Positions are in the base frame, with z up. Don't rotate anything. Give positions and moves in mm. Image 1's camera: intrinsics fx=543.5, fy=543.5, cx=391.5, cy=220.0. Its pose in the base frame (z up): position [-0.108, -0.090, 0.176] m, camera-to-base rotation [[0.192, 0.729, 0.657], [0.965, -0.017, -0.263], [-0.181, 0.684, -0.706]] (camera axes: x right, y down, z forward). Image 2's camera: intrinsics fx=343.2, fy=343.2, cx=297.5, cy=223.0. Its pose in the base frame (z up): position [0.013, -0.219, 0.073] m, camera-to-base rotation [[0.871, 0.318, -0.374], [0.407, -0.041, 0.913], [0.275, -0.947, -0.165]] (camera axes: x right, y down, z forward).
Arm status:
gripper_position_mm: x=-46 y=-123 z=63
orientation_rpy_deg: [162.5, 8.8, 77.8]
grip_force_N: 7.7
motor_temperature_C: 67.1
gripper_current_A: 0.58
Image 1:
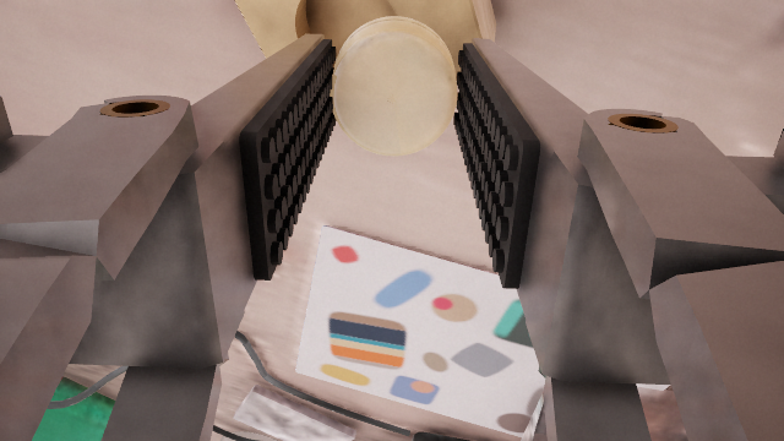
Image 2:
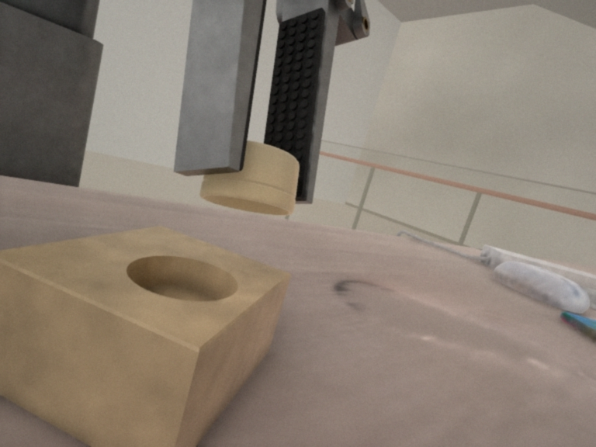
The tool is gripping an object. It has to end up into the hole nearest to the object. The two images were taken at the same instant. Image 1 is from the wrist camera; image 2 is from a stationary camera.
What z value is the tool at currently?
63

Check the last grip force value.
7.7 N

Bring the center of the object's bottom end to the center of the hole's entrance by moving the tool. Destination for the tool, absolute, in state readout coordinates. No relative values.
x=-50 y=-140 z=41
